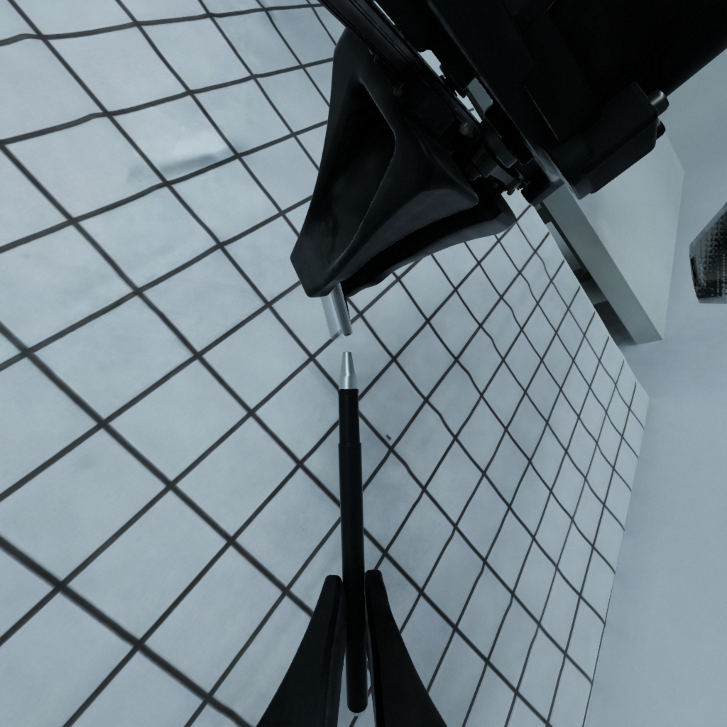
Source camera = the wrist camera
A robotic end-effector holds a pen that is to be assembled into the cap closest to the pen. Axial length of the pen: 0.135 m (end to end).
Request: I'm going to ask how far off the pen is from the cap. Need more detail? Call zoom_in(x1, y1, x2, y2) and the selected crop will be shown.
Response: zoom_in(270, 290, 400, 420)
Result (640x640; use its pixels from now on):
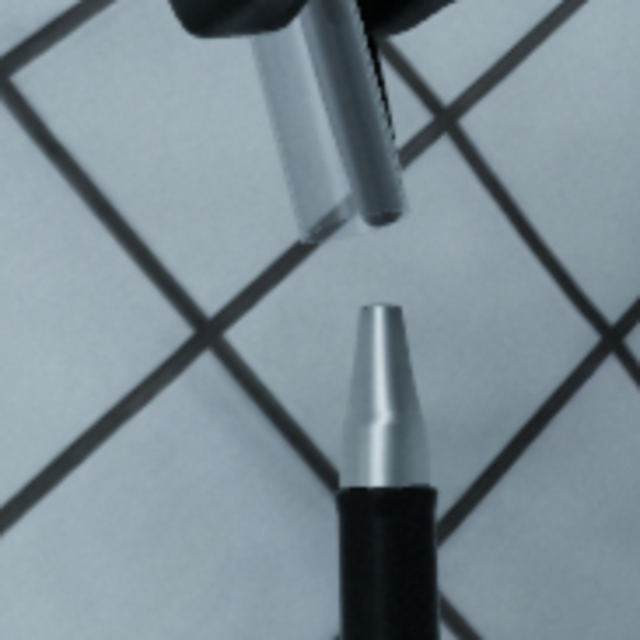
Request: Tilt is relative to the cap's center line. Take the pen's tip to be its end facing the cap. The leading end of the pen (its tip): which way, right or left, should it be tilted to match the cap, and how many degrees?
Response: Left, 13°
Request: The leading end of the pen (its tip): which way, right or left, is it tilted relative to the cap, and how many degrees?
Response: Right, 13°
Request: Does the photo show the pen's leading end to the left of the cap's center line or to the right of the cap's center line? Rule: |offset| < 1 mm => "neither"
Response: neither
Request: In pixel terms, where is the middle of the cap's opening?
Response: (356, 226)
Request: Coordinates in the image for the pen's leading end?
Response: (380, 305)
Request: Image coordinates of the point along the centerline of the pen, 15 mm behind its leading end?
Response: (385, 485)
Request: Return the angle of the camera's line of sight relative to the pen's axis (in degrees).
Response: 83
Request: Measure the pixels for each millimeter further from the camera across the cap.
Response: 1.9
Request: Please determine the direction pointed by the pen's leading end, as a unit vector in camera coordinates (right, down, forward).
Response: [-0.03, -1.00, 0.09]
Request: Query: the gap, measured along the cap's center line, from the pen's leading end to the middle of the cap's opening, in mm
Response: 7.3
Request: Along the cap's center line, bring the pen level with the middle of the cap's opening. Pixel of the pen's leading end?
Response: (358, 221)
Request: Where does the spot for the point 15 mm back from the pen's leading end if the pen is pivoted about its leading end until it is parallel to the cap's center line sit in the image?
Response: (425, 479)
